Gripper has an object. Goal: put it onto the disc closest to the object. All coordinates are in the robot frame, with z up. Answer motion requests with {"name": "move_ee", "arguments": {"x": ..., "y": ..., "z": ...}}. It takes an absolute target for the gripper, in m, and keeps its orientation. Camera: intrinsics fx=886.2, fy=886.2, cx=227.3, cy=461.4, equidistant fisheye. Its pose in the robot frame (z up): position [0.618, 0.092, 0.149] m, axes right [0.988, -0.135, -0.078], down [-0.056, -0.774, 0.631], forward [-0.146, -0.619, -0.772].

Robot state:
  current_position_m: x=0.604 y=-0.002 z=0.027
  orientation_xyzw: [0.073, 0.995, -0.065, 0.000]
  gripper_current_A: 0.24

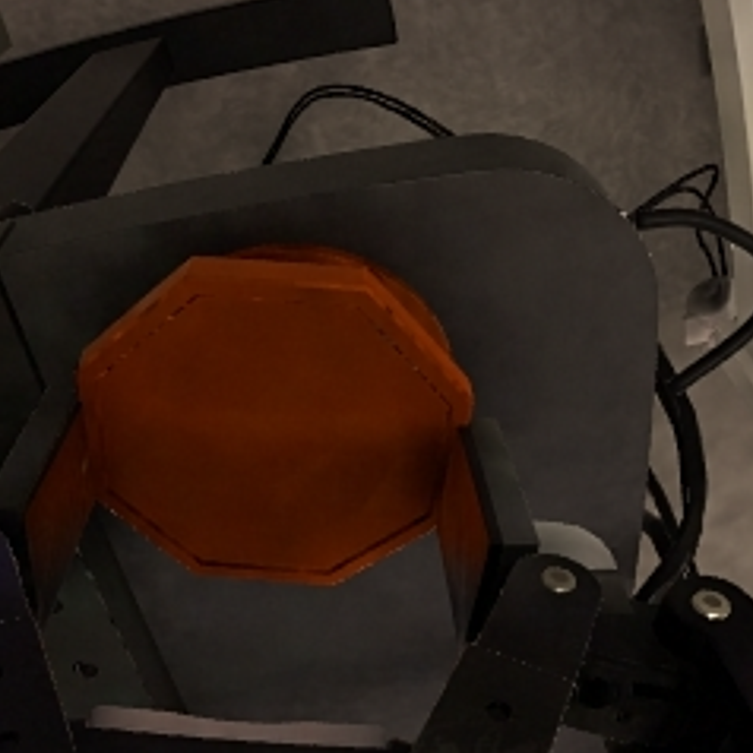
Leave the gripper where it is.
{"name": "move_ee", "arguments": {"x": 0.604, "y": -0.002, "z": 0.027}}
